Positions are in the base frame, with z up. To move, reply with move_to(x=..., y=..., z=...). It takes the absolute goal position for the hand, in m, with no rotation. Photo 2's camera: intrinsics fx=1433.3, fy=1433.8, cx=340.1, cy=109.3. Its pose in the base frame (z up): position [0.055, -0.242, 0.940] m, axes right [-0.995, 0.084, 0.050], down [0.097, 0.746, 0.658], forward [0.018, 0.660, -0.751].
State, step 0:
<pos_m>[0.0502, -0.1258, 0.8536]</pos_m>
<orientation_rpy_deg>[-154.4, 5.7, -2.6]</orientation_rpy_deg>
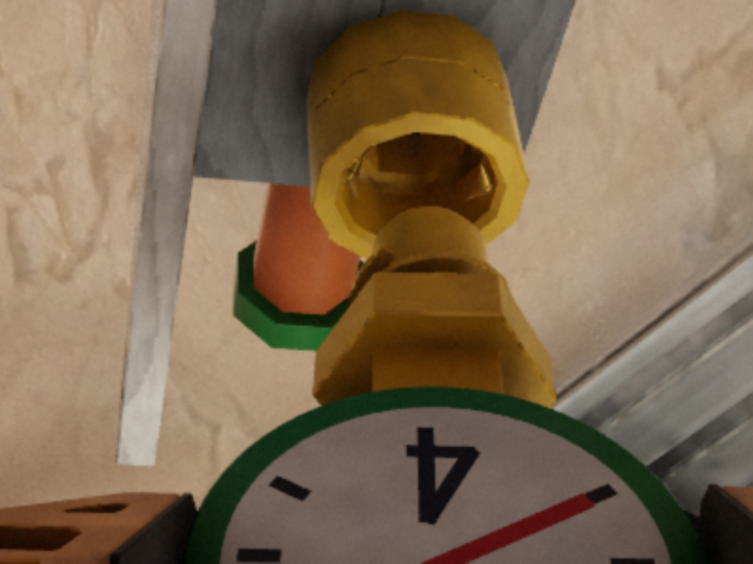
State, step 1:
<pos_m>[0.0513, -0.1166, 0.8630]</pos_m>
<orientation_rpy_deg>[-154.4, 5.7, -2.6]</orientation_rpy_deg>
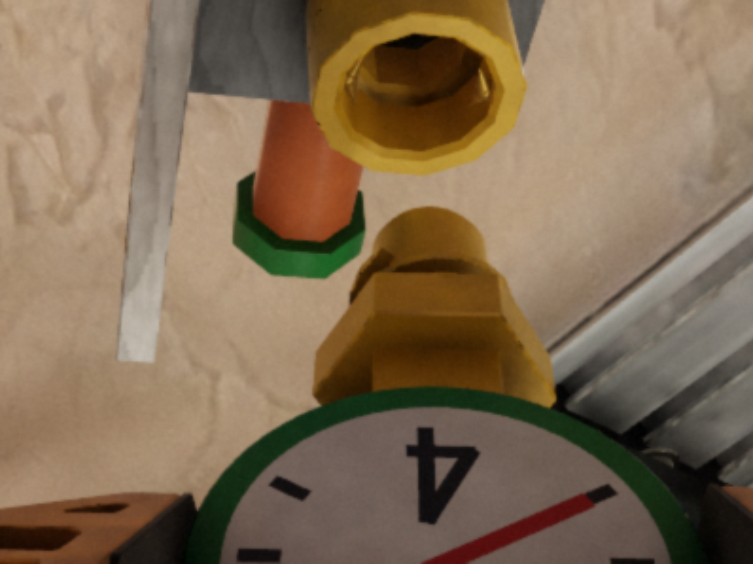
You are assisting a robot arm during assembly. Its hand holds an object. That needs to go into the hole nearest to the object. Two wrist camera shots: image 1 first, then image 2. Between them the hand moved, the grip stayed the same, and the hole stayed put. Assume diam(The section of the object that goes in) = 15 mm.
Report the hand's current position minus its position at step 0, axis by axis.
[0.0011, 0.0092, 0.0094]
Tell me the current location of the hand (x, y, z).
[0.0513, -0.1166, 0.8630]
